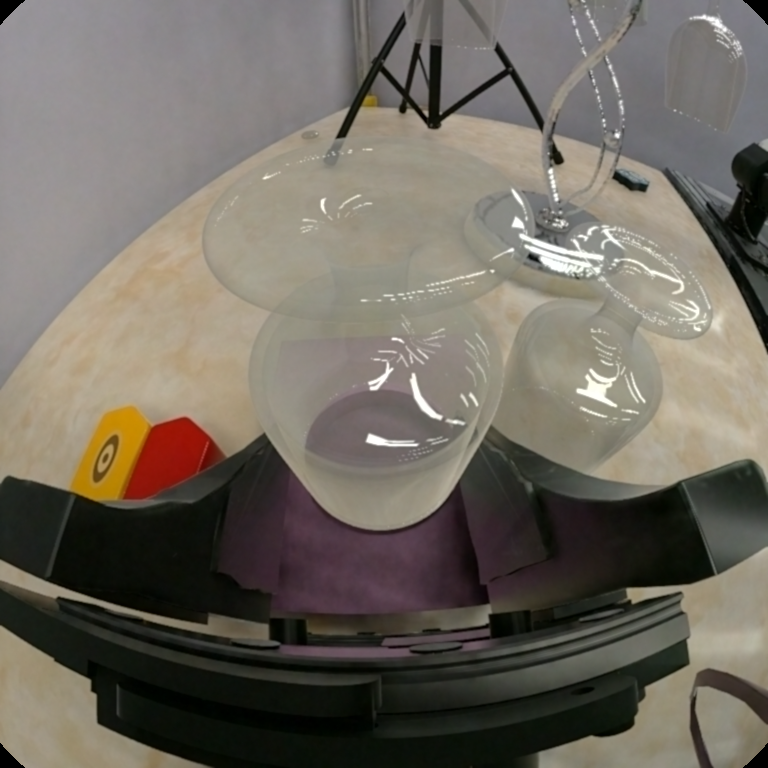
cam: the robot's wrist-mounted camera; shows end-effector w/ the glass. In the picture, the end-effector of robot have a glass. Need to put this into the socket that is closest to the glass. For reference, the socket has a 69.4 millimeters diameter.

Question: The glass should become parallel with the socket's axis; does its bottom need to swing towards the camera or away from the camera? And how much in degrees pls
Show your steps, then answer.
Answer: If it were straight, the glass would be seen about 25° from end-on
It's seen about 21° from end-on
Its top leans 25 - 21 = 4° towards the camera, so its bottom points away from the camera
=> towards, 4 deg

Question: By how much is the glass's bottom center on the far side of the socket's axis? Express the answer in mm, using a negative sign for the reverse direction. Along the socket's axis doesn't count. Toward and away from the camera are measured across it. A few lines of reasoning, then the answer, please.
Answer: Bottom at (380, 449), socket at (379, 455)
Gap along the axis ≈ 4.9 mm
Pushed straight in, it lands at (380, 454)
Its miss has a component of 1.4 px away from the camera
Scale that way ≈ 2.11 px/mm
Offset = 1.4 / 2.11 = 0.7 mm
=> 0.7

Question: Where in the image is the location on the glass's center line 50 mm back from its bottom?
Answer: (376, 387)

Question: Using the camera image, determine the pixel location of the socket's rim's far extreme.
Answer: (374, 389)

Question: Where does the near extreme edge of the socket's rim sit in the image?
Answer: (385, 535)

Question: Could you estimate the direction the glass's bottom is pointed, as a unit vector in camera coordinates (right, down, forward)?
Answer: [0.01, 0.53, 0.85]

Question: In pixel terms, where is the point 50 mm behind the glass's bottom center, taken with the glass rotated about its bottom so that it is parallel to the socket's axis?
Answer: (375, 378)
